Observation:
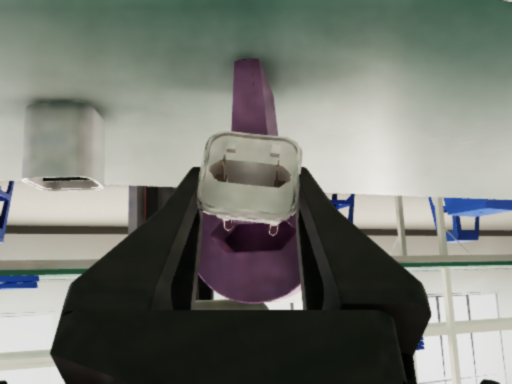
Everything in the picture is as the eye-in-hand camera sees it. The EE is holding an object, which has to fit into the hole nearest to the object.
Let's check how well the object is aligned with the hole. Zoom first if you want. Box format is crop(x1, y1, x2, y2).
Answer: crop(170, 130, 320, 280)
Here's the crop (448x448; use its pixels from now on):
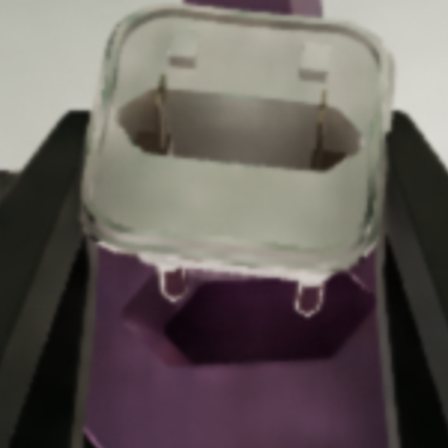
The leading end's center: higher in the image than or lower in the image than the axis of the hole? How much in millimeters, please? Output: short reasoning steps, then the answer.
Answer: Leading end at (240, 299), hole at (246, 308)
Gap along the axis ≈ 4.8 mm
Pushed straight in, it lands at (247, 303)
Its miss has a component of 5.3 px toward the top of the picture
Scale that way ≈ 7.36 px/mm
Offset = 5.3 / 7.36 = 0.7 mm
So: higher, 0.7 mm
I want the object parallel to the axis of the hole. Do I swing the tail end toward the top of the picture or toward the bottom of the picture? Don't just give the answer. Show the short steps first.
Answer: Leading end at (240, 299)
30 mm back along its center line: (239, 177)
If it were straight, that would be at (192, 272)
The difference has a component of 96.6 px toward the top of the picture
At about 8.58 px/mm, that's 96.6 / 8.58 = 11.3 mm
Its tail end leans asin(11.3 / 30) = 22° that way, so its leading end points toward the bottom of the picture
So: down
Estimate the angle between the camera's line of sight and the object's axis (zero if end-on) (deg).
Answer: 28°
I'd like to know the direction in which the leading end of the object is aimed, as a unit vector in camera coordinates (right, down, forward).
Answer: [0.00, 0.53, 0.85]
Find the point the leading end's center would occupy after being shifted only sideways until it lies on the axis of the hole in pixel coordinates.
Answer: (240, 305)
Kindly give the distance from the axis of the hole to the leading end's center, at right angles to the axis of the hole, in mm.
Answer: 0.7 mm
